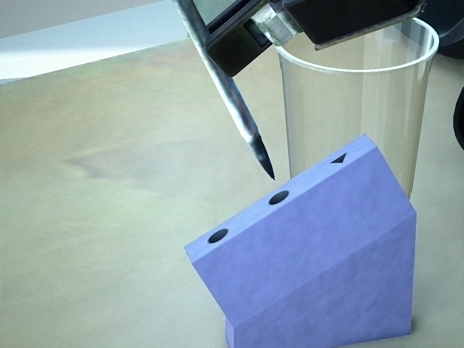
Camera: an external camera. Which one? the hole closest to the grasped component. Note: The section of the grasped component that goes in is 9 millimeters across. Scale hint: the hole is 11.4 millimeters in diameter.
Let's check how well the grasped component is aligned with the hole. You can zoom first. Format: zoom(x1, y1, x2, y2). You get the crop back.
zoom(230, 100, 340, 210)
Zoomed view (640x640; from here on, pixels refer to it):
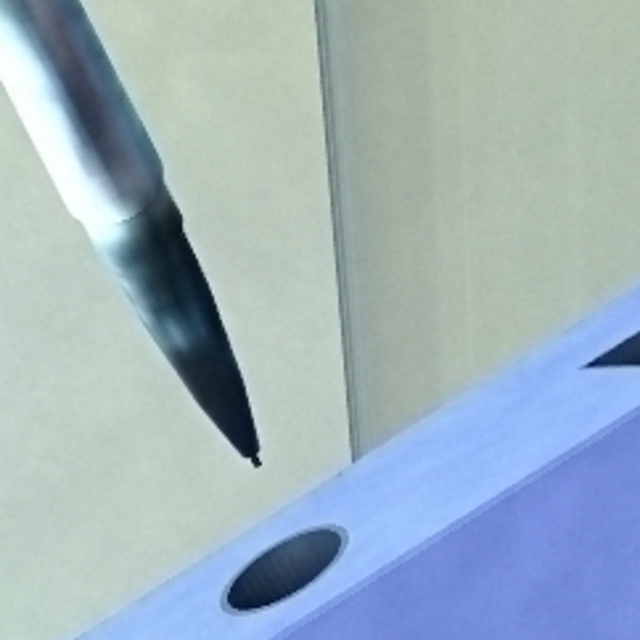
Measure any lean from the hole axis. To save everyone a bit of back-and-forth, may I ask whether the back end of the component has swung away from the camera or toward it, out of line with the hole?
Toward
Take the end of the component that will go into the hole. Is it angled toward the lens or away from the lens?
Away from the lens
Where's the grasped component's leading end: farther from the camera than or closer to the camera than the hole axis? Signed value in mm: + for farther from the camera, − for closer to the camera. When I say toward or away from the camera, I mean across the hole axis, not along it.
-3.0
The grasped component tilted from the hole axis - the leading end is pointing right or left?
Left
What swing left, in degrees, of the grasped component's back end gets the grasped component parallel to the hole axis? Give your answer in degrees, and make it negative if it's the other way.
4
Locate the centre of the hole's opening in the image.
x=284, y=569
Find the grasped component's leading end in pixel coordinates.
x=257, y=465
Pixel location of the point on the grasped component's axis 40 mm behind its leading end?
x=70, y=97
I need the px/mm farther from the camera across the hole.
4.4
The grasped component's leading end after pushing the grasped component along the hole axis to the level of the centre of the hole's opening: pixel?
x=318, y=563
